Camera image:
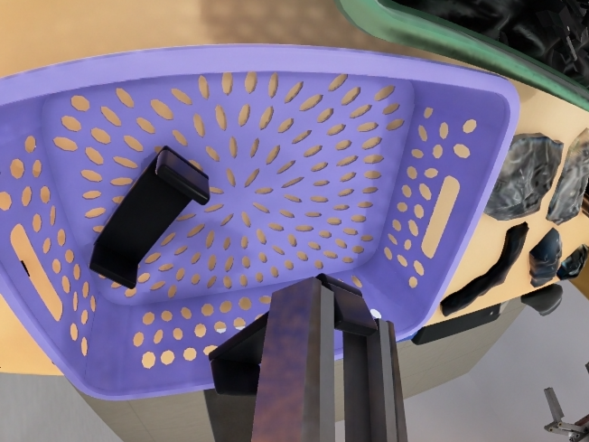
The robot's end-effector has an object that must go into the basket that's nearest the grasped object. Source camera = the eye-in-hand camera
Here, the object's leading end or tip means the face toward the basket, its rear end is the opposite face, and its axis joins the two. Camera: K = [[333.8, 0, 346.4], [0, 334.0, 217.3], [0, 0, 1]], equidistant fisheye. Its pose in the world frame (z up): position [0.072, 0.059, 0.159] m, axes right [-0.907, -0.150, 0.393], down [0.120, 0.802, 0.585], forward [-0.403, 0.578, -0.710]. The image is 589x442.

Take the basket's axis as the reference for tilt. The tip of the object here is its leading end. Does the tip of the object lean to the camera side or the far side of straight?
It leans to the camera side, by 8°.
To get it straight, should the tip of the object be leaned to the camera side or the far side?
Lean it 8° to the far side.
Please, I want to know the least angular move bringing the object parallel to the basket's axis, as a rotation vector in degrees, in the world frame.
[8, -1, 0]
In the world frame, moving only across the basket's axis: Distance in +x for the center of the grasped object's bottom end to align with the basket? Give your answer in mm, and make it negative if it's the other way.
5.7
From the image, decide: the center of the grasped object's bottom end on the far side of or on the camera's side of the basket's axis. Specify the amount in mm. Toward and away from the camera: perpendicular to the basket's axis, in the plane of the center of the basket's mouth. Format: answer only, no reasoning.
23.5 mm to the far side
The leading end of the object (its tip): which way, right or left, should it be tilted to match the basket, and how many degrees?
Left, 2°
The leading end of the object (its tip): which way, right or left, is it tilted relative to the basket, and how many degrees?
Right, 2°
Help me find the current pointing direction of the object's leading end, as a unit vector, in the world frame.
[-0.01, -0.14, -0.99]
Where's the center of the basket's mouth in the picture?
x=261, y=281
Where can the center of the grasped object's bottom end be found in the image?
x=279, y=324
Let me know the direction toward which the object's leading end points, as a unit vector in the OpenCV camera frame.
[-0.36, -0.69, 0.63]
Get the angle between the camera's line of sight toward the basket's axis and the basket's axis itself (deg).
48
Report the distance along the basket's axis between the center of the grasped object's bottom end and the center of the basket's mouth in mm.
7.7 mm
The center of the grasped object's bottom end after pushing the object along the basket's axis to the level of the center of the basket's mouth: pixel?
x=274, y=311
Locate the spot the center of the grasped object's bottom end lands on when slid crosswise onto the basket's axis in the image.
x=266, y=294
